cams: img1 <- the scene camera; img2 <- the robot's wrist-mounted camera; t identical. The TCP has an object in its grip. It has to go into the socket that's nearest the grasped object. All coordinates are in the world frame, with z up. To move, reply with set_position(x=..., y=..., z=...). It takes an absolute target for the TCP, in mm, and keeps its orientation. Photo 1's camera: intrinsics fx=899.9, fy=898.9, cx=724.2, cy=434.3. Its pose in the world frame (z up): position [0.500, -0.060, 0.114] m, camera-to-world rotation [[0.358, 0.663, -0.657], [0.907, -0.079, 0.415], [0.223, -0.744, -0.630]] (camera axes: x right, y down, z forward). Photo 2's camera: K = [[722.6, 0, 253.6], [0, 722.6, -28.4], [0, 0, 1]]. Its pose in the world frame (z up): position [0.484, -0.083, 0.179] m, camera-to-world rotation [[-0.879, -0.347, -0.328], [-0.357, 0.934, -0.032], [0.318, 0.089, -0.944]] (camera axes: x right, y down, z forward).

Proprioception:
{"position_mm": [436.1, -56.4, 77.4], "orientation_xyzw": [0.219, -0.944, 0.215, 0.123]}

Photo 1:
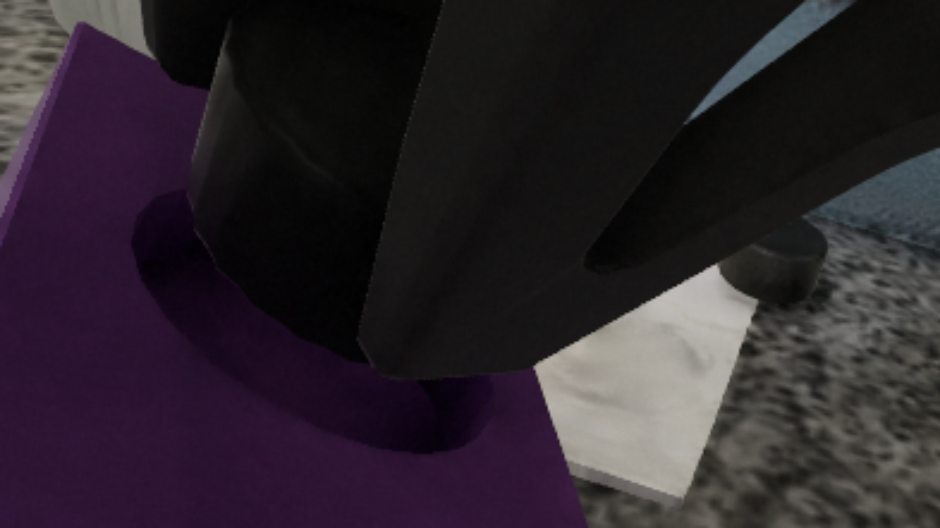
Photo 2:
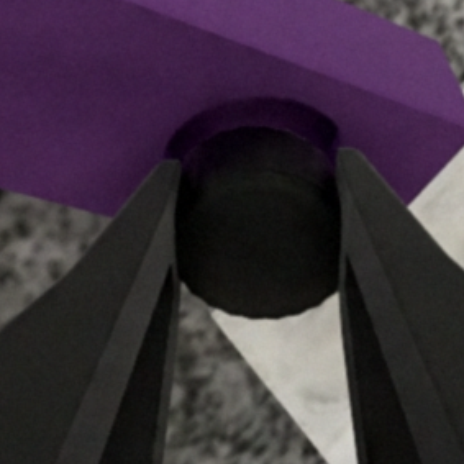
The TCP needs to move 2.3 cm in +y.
set_position(x=436.1, y=-33.4, z=77.4)

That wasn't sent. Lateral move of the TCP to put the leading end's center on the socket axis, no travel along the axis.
set_position(x=435.0, y=-55.4, z=76.8)
